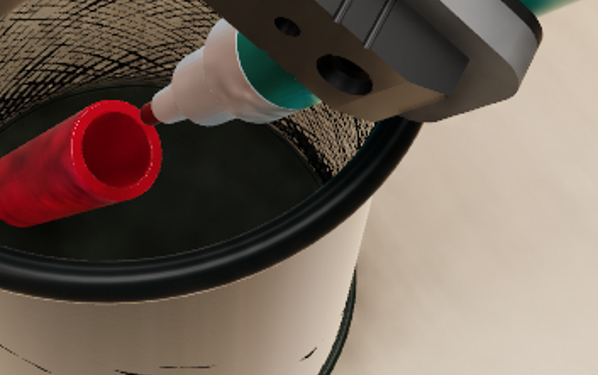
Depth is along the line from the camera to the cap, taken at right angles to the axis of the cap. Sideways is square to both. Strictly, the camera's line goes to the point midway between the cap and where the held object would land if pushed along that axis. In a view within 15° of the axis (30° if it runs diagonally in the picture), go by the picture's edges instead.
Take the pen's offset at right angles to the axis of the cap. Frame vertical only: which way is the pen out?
Toward the top
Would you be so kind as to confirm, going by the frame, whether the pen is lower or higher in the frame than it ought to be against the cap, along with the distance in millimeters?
Higher, 3.0 mm
